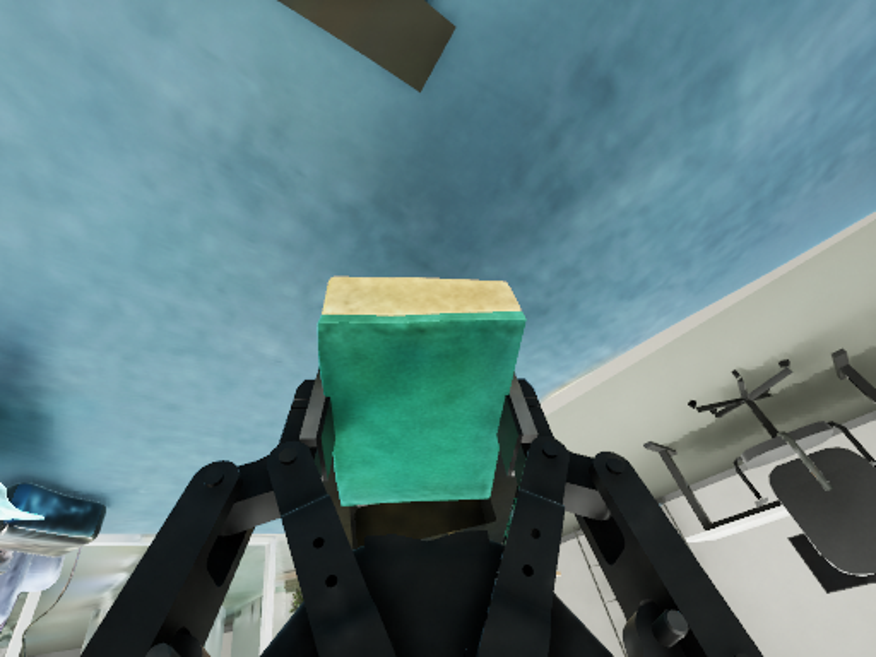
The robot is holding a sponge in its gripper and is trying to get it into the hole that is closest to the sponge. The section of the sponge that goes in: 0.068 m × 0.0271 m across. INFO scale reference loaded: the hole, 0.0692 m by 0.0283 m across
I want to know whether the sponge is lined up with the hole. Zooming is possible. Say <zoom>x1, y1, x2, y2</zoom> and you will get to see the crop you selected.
<zoom>240, 217, 680, 657</zoom>
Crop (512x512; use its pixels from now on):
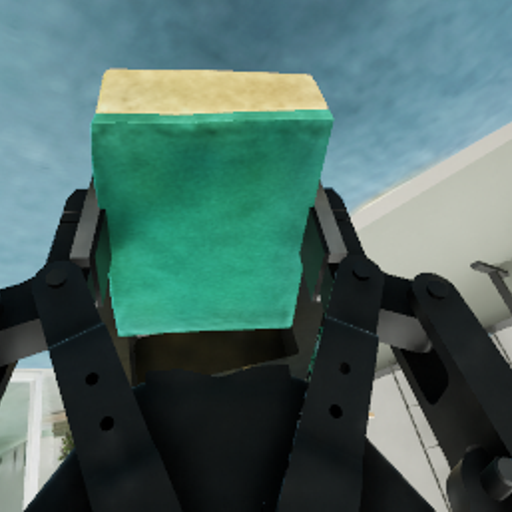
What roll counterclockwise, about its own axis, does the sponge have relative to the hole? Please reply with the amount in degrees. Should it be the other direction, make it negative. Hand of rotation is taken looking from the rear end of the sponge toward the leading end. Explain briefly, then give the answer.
Across its leading end, its midline runs from (120, 307) to (284, 300)
Matched to the hole, that would run from (120, 319) to (281, 290)
So it's rolled about 9° clockwise
Final answer: -9
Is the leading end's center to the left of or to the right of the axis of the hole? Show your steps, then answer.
Leading end at (204, 304), hole at (212, 336)
Gap along the axis ≈ 14.6 mm
Pushed straight in, it lands at (204, 315)
Its miss has a component of 9.0 px left
Scale that way ≈ 2.33 px/mm
Offset = 9.0 / 2.33 = 3.9 mm
Final answer: left
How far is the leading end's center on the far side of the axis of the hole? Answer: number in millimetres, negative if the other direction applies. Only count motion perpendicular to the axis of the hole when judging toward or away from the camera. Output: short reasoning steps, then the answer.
Leading end at (204, 304), hole at (212, 336)
Gap along the axis ≈ 14.6 mm
Pushed straight in, it lands at (204, 315)
Its miss has a component of 20.8 px to the far side
Scale that way ≈ 2.43 px/mm
Offset = 20.8 / 2.43 = 8.6 mm
Final answer: 8.6
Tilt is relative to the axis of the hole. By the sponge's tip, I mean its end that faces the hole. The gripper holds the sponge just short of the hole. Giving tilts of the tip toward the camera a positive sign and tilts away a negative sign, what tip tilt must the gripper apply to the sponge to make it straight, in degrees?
-15°
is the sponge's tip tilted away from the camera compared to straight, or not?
no
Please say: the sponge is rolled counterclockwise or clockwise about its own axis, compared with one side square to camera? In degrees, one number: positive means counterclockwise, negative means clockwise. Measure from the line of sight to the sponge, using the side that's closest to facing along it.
4
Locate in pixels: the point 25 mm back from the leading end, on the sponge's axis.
(205, 264)
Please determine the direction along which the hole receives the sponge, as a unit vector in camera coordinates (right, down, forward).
[-0.05, 0.65, 0.76]
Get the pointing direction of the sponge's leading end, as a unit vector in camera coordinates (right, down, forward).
[-0.05, 0.82, 0.57]
